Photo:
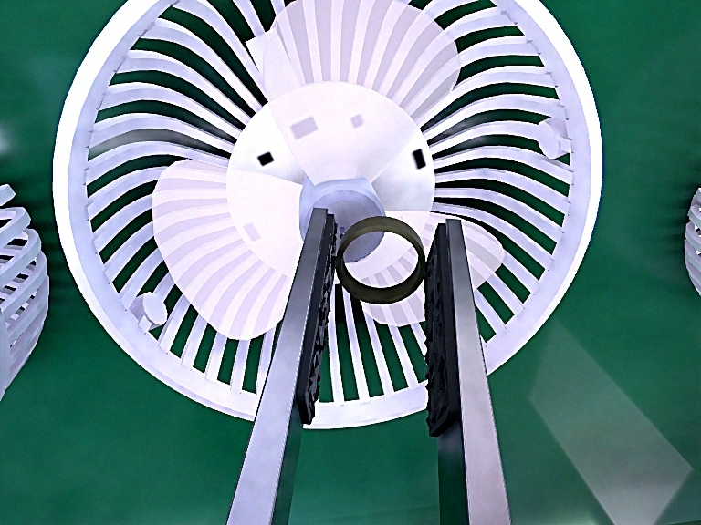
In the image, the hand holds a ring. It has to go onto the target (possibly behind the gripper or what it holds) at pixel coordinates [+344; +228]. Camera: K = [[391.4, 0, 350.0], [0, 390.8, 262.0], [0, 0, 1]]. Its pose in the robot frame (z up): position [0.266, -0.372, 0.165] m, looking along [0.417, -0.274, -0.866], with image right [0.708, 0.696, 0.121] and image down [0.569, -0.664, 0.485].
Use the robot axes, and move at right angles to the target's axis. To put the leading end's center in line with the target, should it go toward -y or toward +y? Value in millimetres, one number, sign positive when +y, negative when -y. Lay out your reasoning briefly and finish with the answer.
Move to the right ≈ -8.7 mm, along [0.47, 0.88, 0.00]
Move away from the viewer ≈ -9.1 mm, along [0.88, -0.47, 0.00]
y: -8.7 × 0.88 + -9.1 × -0.47 = -3.4 mm
Answer: -3.4

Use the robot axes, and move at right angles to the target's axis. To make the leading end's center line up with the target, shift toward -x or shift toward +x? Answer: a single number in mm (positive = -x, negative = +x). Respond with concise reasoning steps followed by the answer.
Move to the right ≈ -8.7 mm, along [0.47, 0.88, 0.00]
Move away from the viewer ≈ -9.1 mm, along [0.88, -0.47, 0.00]
x: -8.7 × 0.47 + -9.1 × 0.88 = -12.1 mm
Answer: 12.1

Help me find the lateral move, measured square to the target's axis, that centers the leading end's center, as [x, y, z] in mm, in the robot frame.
[-12.1, -3.3, 0.0]

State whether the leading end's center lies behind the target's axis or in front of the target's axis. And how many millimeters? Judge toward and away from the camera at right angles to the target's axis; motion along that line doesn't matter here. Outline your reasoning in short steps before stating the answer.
Leading end at [380, 256], target at [344, 228]
Gap along the axis ≈ 10.2 mm
Pushed straight on, it lands at [375, 242]
Its miss has a component of 23.3 px away from the viewer
Scale that way ≈ 2.57 px/mm
Offset = 23.3 / 2.57 = 9.1 mm
Answer: 9.1 mm behind

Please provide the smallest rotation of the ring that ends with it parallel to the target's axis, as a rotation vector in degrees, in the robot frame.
[-8, 8, 0]

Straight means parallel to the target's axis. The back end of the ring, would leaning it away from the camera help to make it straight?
Yes

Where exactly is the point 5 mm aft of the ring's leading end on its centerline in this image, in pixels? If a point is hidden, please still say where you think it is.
[380, 263]
